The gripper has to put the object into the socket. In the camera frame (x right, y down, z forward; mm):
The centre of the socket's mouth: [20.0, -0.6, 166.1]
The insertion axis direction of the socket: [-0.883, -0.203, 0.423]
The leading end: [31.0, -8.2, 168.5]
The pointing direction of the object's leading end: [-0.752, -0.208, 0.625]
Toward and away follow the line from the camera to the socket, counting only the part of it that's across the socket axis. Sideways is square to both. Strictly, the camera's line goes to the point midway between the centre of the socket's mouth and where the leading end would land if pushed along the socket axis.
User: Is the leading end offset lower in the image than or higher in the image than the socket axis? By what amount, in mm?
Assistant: Higher, 9.5 mm

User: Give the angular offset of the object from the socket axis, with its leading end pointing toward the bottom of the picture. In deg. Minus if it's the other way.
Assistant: -1.1

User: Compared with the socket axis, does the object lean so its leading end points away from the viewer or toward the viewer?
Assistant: Away

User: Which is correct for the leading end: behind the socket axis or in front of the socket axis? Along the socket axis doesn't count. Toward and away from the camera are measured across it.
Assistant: Behind
